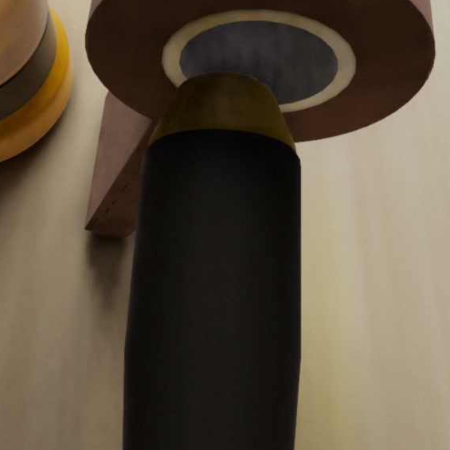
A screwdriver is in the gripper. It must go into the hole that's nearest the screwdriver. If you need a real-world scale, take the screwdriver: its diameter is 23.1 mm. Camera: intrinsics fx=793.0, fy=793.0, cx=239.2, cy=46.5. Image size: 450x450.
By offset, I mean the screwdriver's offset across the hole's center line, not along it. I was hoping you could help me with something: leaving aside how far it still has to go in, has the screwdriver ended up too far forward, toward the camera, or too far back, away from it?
back
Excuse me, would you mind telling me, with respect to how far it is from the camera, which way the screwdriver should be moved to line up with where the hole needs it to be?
Nearer the camera
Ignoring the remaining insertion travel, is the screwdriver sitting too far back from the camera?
Yes.
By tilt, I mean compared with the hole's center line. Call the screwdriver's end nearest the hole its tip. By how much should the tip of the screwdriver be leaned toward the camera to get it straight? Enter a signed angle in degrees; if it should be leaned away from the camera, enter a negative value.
-7°
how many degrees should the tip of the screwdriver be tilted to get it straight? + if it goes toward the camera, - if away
-7°
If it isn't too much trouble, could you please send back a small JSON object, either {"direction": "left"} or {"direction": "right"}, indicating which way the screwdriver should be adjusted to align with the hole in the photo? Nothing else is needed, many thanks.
{"direction": "right"}
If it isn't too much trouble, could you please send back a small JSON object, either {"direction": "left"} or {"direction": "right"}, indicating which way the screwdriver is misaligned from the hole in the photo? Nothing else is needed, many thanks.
{"direction": "left"}
